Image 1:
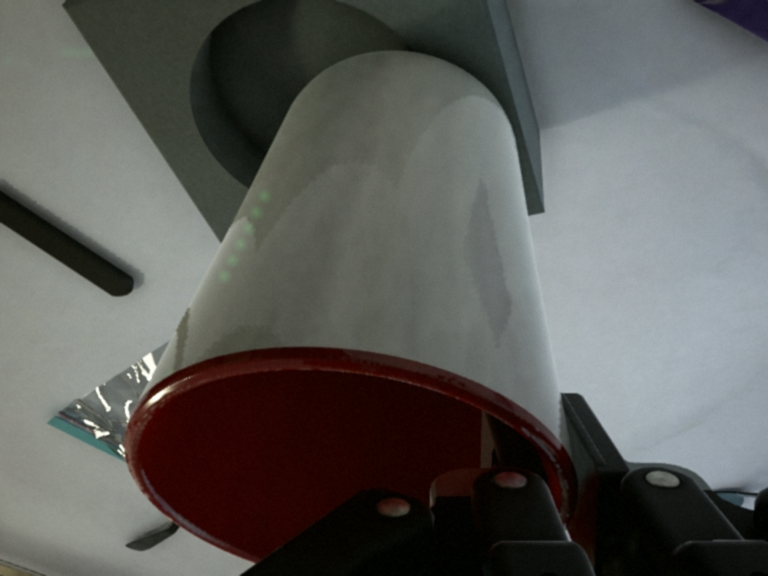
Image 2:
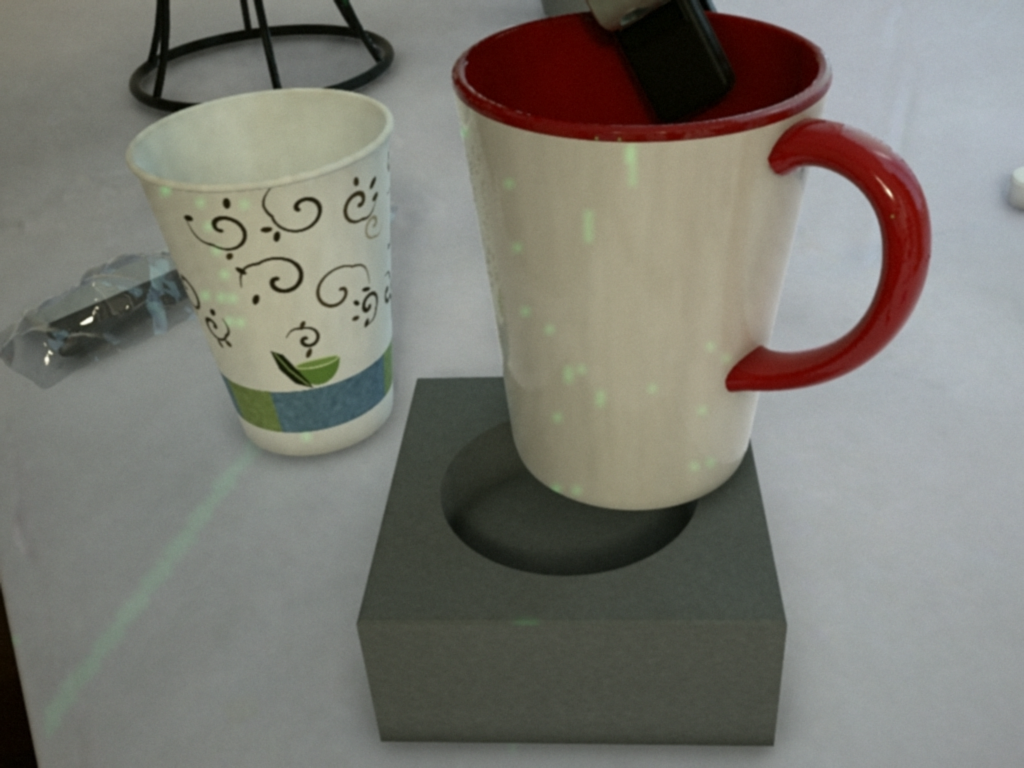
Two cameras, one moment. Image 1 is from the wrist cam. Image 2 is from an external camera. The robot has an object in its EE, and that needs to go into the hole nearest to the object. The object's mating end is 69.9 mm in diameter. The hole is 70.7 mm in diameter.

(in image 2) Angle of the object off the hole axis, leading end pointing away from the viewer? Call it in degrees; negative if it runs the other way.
1
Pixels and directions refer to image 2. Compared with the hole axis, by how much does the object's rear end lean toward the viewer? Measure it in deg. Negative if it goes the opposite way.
1
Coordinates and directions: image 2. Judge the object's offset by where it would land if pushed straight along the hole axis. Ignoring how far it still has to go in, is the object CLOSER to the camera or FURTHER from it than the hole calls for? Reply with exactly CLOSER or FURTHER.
FURTHER
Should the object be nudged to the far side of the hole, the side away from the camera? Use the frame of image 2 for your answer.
No
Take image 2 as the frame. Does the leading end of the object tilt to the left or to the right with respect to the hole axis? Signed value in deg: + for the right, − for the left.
-1
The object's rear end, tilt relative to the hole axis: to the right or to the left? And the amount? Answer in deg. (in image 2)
1 deg right
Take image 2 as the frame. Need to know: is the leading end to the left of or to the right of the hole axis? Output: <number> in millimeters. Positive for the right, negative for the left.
17.3
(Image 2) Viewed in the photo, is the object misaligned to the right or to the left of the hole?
Right
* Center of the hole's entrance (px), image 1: (313, 117)
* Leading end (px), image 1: (398, 152)
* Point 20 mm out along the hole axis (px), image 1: (300, 159)
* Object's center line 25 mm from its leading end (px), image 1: (390, 209)
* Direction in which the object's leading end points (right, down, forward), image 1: [0.10, -0.73, 0.68]
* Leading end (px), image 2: (629, 435)
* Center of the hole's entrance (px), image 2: (568, 484)
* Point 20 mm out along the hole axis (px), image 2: (565, 425)
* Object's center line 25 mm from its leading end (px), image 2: (631, 363)
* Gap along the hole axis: 1.4 mm
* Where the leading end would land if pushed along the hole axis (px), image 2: (629, 439)
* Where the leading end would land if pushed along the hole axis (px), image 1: (399, 149)
